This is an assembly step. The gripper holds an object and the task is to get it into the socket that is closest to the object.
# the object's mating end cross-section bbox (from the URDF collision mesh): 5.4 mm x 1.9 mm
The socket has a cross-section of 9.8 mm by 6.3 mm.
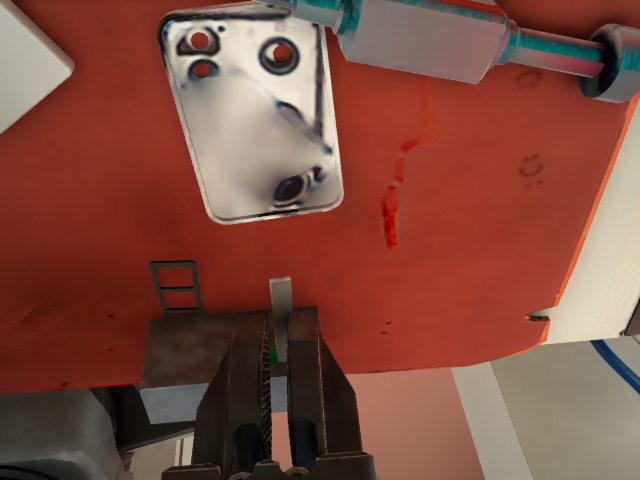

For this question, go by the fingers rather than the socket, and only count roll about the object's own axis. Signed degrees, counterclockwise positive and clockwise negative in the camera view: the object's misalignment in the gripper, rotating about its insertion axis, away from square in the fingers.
14°
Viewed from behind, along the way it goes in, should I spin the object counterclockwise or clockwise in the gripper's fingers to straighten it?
clockwise
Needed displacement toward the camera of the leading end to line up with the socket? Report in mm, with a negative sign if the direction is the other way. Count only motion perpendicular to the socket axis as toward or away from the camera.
-4.8
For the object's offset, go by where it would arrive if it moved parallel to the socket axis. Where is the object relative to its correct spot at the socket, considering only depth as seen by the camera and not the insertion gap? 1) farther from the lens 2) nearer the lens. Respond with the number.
2
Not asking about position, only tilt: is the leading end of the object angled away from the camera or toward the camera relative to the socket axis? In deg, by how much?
toward, 9°
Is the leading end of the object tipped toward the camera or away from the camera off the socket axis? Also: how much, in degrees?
toward, 9°
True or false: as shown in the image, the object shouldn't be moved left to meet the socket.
False
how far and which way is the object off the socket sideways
3.9 mm right
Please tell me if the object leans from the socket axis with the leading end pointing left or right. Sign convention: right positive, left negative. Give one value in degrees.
-1
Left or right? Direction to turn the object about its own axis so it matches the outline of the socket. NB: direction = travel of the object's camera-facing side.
left
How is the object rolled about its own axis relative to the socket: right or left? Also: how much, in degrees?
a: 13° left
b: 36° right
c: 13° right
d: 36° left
c
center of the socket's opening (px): (273, 355)
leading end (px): (287, 361)
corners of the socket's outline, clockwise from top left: (257, 349), (288, 346), (289, 362), (258, 365)
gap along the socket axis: 2.5 mm
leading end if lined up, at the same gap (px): (273, 350)
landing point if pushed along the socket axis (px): (287, 366)
